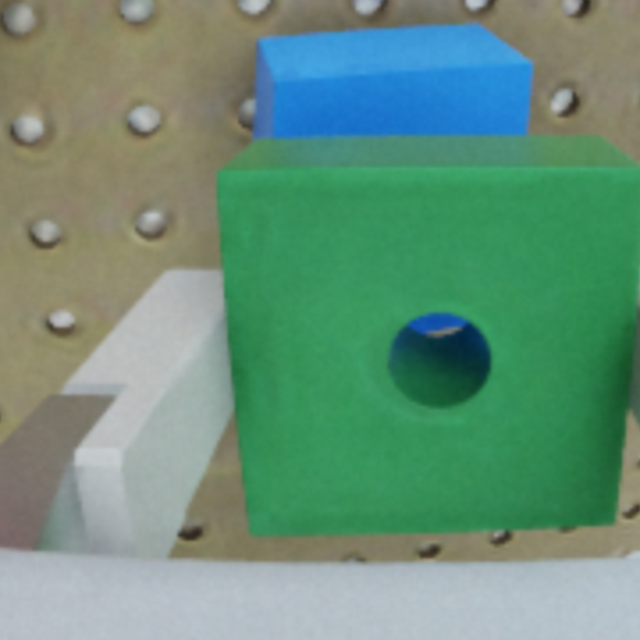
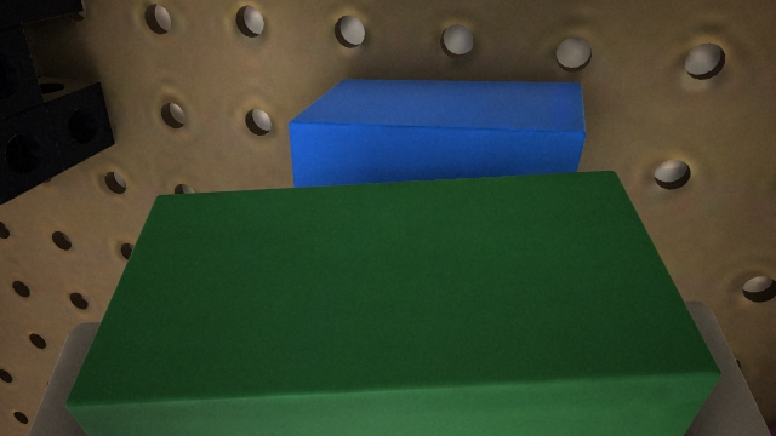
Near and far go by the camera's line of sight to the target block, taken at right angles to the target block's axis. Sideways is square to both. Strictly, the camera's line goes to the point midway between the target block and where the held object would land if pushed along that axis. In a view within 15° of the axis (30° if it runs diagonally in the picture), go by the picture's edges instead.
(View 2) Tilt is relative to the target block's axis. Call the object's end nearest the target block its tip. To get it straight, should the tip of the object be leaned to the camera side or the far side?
Lean it 7.9° to the far side.
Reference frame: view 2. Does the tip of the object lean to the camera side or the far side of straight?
It leans to the camera side, by 7.9°.
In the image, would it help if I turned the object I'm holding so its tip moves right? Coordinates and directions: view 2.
Yes
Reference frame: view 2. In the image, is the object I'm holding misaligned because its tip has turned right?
No
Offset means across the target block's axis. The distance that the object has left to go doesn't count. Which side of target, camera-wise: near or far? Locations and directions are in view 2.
Near.
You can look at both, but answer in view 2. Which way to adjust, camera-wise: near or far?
Far.
